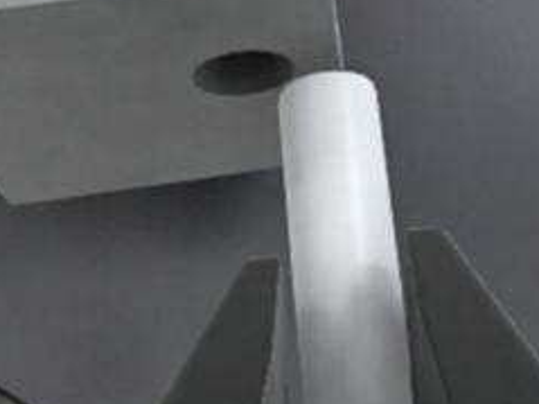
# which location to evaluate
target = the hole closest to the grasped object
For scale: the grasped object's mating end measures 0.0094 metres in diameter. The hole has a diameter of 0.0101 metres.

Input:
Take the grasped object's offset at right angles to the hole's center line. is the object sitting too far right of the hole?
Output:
yes
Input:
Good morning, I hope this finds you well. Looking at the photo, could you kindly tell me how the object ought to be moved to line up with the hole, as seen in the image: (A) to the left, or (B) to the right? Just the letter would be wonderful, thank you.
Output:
A
